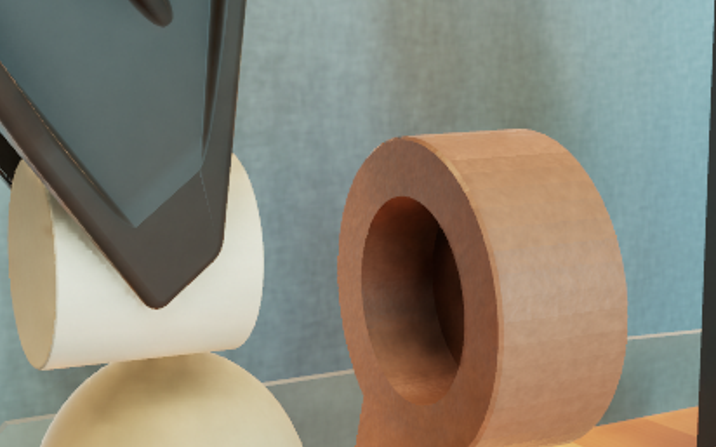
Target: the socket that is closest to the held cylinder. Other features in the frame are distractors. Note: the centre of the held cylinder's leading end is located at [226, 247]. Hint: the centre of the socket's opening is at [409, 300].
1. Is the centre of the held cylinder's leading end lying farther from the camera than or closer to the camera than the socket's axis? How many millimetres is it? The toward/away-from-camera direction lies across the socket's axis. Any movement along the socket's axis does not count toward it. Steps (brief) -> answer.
Leading end at [226, 247], socket at [409, 300]
Gap along the axis ≈ 32.2 mm
Pushed straight in, it lands at [421, 228]
Its miss has a component of 20.6 px closer to the camera
Scale that way ≈ 3.14 px/mm
Offset = 20.6 / 3.14 = 6.6 mm
=> Closer, 6.6 mm
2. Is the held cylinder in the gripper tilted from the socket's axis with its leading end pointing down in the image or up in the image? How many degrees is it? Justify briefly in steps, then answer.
Leading end at [226, 247]
20 mm back along its center line: [89, 257]
If it were straight, that would be at [90, 260]
The difference has a component of 2.9 px up in the image
At about 7.33 px/mm, that's 2.9 / 7.33 = 0.4 mm
Its tail end leans asin(0.4 / 20) = 1° that way, so its leading end points down in the image
=> Down, 1 degree
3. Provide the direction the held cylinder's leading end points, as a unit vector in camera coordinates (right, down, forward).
[0.91, -0.03, 0.41]
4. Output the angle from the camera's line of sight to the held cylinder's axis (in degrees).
69 degrees
